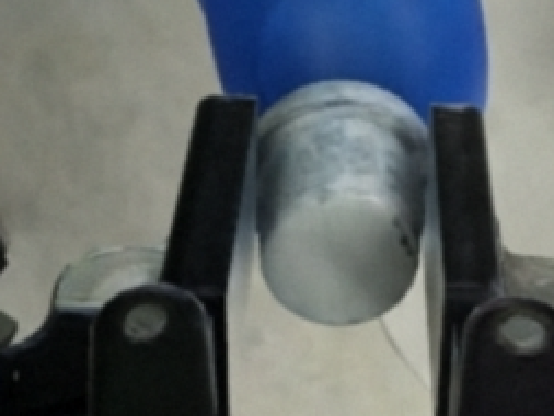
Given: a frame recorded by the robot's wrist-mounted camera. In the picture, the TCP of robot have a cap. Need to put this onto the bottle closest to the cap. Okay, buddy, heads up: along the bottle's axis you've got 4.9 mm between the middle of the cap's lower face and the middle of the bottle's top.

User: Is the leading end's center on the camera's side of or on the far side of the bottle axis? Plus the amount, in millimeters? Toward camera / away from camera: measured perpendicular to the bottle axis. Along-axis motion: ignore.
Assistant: Far side, 5.9 mm

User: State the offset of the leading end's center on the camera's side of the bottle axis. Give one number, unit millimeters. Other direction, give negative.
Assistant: -5.9

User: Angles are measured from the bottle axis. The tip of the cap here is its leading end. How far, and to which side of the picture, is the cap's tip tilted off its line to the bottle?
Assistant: 6° to the right

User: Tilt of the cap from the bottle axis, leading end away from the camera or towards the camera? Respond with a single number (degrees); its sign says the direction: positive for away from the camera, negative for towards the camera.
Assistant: -4

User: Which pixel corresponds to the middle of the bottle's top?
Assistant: x=367, y=101

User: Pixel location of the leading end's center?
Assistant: x=340, y=164

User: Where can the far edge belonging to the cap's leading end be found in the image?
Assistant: x=362, y=244

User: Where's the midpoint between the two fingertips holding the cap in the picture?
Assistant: x=341, y=160

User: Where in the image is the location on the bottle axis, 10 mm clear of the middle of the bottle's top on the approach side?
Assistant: x=375, y=128

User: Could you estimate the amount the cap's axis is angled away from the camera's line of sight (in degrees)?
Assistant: 28°

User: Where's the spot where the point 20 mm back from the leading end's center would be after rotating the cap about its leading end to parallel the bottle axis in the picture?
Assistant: x=355, y=228

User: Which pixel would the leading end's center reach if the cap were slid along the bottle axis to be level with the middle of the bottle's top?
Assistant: x=337, y=151

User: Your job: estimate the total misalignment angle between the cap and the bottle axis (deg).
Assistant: 8°
